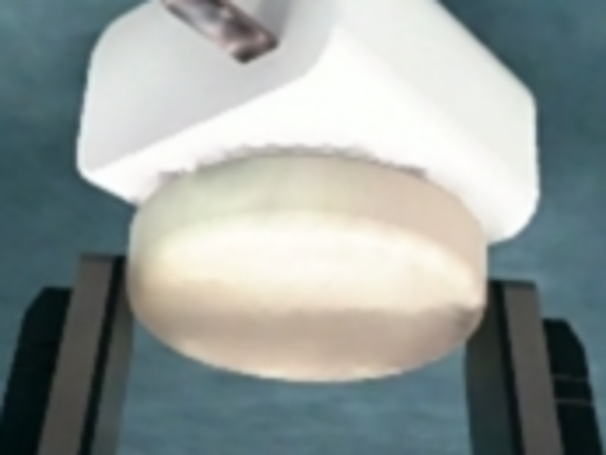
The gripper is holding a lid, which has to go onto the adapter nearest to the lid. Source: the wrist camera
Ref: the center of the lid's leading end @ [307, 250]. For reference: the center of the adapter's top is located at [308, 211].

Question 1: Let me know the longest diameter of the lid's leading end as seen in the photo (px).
356 px
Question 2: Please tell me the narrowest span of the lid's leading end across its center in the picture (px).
170 px
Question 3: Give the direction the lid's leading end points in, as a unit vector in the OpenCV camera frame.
[0.05, -0.90, 0.42]
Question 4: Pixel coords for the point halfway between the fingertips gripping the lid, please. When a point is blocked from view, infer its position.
[303, 318]
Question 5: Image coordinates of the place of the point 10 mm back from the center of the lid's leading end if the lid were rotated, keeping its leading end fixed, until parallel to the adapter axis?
[304, 308]
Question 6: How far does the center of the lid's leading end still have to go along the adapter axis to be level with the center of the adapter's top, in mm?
2.1 mm
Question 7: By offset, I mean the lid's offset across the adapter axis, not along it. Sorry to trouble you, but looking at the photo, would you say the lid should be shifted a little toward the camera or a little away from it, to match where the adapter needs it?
toward
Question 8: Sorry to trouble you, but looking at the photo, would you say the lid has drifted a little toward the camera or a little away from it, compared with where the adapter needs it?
away
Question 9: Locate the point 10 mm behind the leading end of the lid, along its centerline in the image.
[304, 307]
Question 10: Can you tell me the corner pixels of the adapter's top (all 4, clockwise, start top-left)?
[79, 183], [315, 78], [525, 237], [303, 300]
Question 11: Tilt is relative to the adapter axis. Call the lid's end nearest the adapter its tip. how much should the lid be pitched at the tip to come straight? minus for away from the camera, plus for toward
+2°
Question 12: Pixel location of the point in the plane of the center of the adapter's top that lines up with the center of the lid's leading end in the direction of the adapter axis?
[308, 238]
